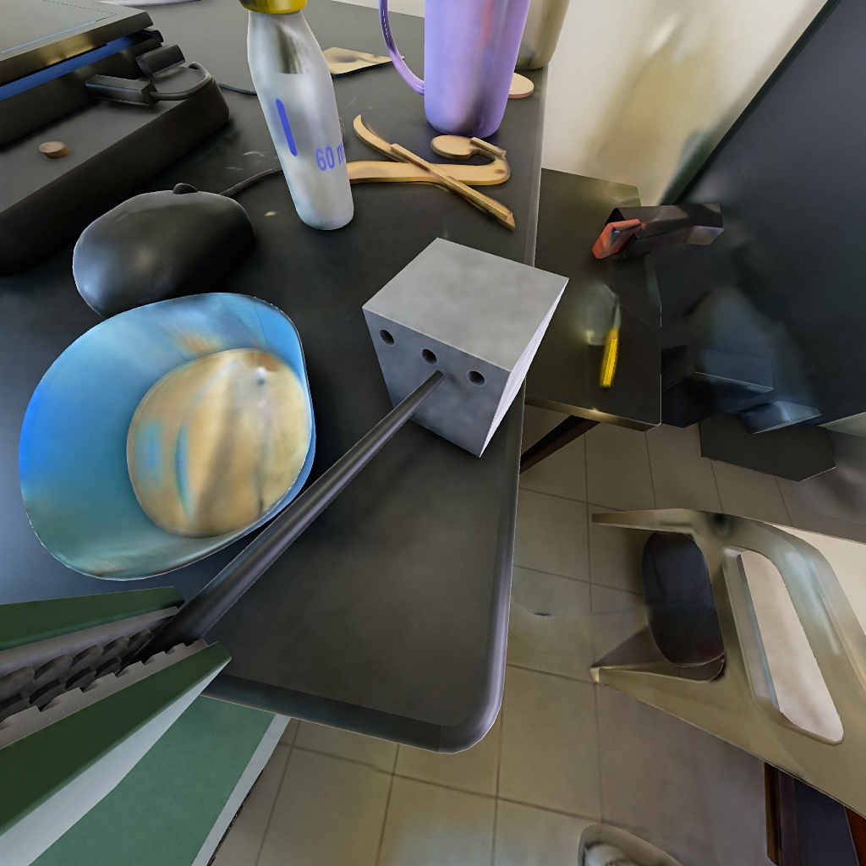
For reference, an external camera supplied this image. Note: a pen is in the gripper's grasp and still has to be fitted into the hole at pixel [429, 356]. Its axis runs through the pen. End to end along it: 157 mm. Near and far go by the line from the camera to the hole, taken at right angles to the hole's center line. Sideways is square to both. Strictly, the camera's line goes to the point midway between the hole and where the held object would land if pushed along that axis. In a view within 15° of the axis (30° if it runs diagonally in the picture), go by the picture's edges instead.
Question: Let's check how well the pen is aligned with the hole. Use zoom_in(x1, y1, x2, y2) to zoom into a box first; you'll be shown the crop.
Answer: zoom_in(390, 310, 520, 440)
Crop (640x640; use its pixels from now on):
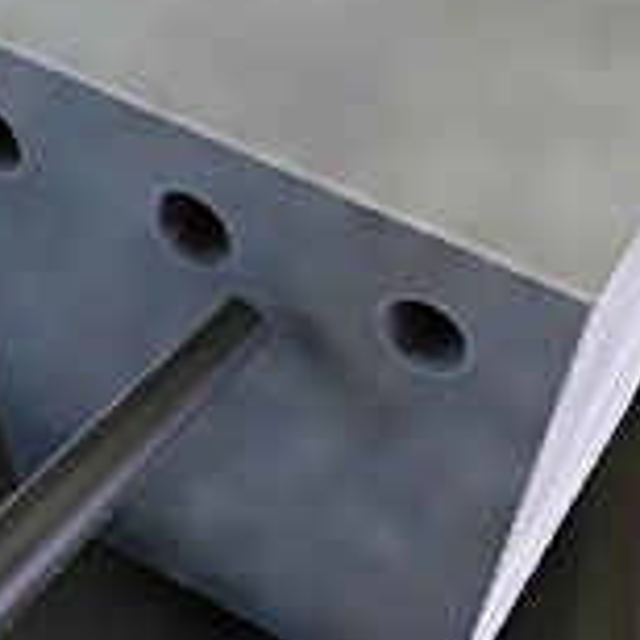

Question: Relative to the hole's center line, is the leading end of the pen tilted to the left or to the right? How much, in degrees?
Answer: 7° right

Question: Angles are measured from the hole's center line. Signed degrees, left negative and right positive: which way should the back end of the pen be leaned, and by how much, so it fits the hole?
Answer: +7°

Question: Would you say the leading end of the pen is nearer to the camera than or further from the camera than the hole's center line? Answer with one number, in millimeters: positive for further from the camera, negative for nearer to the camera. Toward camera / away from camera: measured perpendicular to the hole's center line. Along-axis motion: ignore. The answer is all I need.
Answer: 0.4
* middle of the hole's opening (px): (192, 230)
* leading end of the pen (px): (255, 312)
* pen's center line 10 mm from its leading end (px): (154, 414)
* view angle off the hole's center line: 56°
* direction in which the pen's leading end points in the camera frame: [0.63, -0.70, 0.34]
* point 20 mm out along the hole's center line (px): (5, 459)
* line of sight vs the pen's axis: 59°
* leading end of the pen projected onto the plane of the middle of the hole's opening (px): (266, 297)
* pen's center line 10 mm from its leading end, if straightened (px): (170, 424)
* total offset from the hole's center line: 6.3 mm
